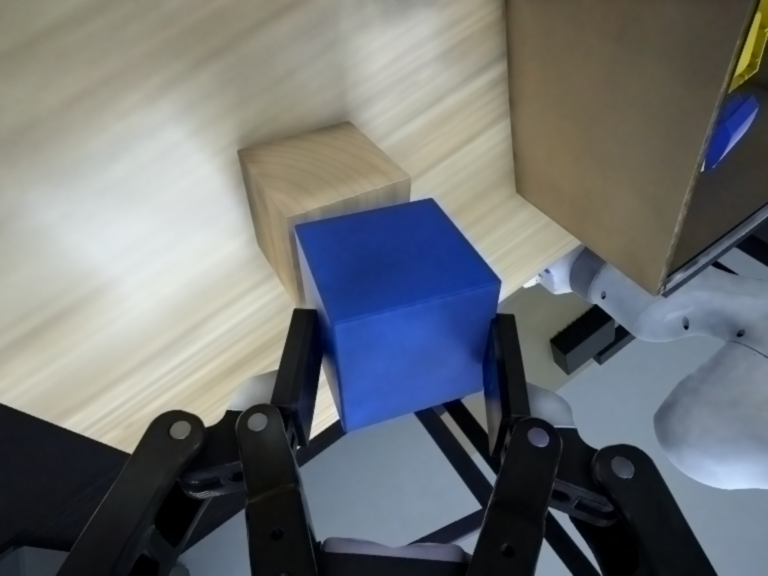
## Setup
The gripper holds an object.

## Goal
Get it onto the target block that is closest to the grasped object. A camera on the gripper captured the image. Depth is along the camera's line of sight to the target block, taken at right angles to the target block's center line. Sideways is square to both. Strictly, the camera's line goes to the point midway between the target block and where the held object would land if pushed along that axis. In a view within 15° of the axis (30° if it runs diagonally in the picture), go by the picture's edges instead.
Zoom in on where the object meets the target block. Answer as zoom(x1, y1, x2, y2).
zoom(200, 110, 540, 450)
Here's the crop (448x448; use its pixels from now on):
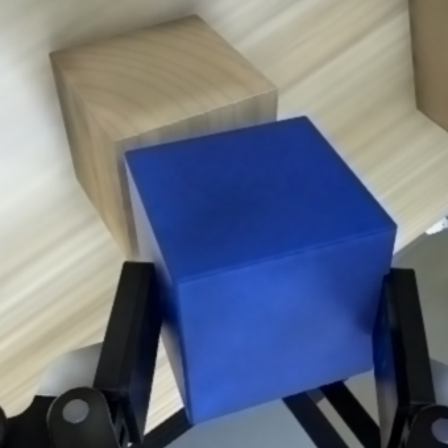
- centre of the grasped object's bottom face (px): (221, 206)
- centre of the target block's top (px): (203, 184)
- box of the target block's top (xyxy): [111, 86, 280, 273]
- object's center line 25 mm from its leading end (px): (250, 262)
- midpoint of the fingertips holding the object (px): (268, 277)
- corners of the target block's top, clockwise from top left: (111, 141), (280, 86), (272, 216), (133, 273)
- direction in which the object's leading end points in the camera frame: [-0.33, -0.61, 0.72]
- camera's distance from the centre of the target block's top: 19.8 cm
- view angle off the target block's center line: 48°
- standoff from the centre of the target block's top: 11 mm
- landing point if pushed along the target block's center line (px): (203, 185)
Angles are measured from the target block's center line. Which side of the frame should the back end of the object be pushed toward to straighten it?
Right
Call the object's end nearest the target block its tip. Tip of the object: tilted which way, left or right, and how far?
7° to the right
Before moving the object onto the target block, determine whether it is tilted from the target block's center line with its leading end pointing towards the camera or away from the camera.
away
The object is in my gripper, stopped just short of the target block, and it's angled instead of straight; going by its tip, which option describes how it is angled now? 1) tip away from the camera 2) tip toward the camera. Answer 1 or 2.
1
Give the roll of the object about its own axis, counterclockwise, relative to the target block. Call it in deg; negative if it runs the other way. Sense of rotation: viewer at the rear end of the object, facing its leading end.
-1
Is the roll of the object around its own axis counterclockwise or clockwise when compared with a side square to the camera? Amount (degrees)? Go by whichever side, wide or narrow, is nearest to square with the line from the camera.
19° clockwise
